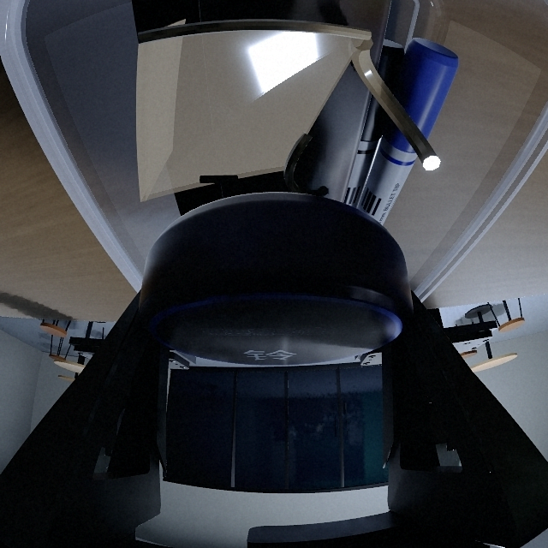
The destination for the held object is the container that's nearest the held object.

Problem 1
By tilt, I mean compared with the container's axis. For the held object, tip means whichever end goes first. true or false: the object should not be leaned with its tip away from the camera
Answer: false
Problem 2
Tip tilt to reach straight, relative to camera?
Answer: 4° away from the camera.
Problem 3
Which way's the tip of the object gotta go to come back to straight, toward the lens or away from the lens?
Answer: Away
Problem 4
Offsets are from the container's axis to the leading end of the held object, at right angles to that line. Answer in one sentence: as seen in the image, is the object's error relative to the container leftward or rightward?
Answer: Its error is leftward.
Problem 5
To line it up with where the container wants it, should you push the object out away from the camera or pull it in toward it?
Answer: Push out
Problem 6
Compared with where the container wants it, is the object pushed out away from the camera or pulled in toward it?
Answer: Pulled in
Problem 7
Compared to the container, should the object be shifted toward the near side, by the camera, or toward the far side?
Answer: Toward the far side, 1.6 mm.
